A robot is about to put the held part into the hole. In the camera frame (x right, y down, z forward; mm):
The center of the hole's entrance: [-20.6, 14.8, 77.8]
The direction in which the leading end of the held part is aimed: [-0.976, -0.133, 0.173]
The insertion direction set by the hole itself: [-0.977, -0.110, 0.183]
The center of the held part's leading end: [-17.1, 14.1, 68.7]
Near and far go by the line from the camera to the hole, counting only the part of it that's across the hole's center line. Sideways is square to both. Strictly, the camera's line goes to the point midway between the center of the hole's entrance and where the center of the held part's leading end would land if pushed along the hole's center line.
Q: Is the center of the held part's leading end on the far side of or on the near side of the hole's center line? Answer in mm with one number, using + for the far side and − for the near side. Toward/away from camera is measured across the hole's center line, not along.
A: -8
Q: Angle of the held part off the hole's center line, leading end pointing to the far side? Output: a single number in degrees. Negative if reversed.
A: -0.9
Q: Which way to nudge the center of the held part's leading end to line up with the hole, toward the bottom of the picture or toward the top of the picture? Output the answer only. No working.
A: Up
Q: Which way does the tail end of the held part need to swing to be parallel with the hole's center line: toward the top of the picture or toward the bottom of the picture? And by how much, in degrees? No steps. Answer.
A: Up, 1.1°
